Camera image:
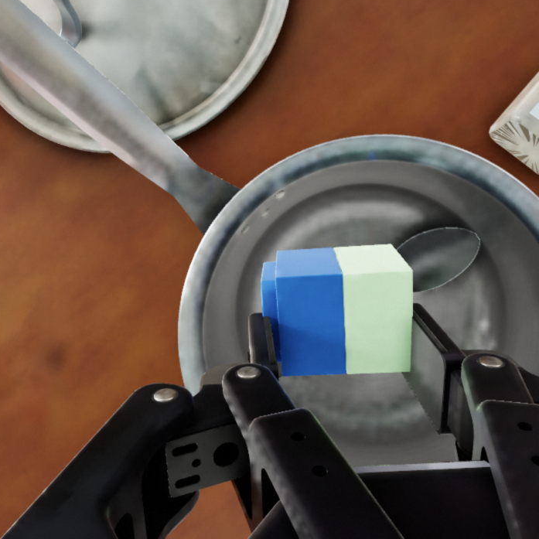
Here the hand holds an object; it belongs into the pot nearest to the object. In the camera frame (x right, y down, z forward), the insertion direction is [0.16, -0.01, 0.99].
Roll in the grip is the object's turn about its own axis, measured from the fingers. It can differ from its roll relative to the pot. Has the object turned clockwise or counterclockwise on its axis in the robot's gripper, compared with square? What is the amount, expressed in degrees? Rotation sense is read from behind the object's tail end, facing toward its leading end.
2° counterclockwise
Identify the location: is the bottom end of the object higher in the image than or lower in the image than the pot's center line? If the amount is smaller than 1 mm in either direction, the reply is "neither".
Higher
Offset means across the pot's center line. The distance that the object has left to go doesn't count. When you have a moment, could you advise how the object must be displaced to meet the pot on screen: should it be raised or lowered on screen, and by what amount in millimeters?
Lowered, 20.5 mm
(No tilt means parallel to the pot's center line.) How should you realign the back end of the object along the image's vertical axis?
Tilt it up
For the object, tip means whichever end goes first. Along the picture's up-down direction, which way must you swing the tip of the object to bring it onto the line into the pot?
Downward
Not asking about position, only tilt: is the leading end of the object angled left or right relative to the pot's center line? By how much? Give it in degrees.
5° left
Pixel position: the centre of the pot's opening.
(376, 340)
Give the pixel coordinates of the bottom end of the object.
(335, 290)
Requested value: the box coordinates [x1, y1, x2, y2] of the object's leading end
[276, 243, 392, 335]
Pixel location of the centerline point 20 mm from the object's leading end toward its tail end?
(341, 311)
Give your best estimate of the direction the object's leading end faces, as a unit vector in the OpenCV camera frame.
[0.08, -0.23, 0.97]
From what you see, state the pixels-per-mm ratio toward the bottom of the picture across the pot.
2.6
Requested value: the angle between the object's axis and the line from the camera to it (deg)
19
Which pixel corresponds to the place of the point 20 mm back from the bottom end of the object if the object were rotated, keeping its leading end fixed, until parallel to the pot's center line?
(335, 297)
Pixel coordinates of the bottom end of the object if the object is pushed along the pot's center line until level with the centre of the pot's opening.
(334, 285)
